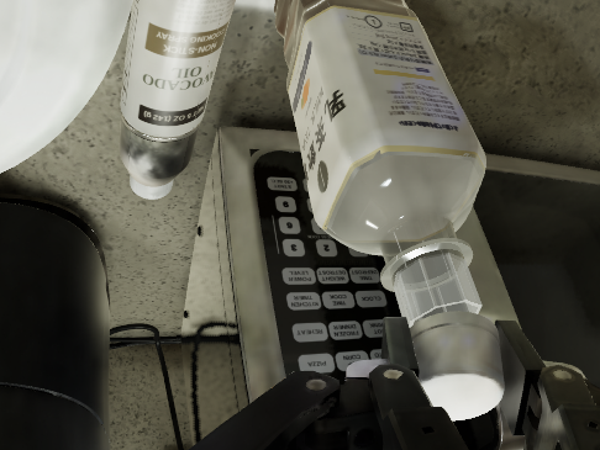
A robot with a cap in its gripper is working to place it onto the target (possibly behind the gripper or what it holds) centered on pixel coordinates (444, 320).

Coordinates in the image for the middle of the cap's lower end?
[450, 341]
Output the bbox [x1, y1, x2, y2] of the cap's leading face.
[401, 310, 498, 368]
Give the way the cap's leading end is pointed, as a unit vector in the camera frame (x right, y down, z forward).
[0.01, -0.69, 0.73]
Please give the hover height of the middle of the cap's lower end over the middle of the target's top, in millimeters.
8
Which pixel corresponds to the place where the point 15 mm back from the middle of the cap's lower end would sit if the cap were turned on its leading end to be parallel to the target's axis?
[463, 384]
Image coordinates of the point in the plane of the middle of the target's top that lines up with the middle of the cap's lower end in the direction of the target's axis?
[443, 320]
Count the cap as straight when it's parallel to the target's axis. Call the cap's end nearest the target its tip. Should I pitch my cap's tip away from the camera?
No.
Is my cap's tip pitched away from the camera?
Yes.
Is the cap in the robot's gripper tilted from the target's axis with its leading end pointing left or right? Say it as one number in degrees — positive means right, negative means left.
9
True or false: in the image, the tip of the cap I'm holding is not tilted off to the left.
True
